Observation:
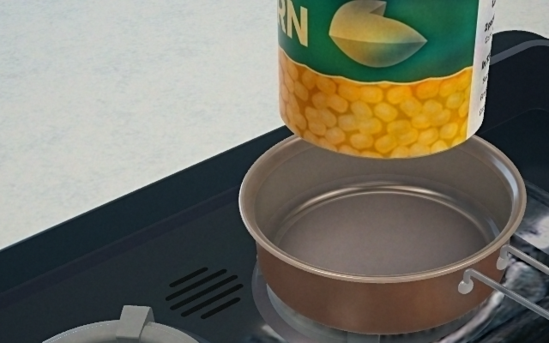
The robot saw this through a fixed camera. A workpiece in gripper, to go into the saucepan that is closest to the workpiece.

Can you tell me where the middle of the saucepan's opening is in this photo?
[381, 188]

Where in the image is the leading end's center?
[380, 109]

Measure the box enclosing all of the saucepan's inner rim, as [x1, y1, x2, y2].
[249, 119, 516, 273]

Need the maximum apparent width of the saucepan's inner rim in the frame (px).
267

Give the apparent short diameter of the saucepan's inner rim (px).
154

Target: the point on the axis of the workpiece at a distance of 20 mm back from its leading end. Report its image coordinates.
[382, 52]

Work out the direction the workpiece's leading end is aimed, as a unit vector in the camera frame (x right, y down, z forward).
[0.01, 0.86, 0.51]

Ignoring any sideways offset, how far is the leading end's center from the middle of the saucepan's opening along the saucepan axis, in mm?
32 mm

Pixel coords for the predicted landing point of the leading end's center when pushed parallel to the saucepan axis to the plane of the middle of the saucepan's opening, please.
[382, 188]

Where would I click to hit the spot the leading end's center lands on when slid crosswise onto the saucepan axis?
[379, 109]

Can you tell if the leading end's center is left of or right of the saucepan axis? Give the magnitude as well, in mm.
0 mm

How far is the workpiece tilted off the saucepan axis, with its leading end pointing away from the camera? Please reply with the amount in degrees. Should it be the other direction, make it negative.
-3

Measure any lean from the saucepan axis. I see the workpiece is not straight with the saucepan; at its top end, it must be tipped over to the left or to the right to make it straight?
It must be tipped to the left.

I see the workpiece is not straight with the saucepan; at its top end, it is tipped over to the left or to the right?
It is tipped to the right.
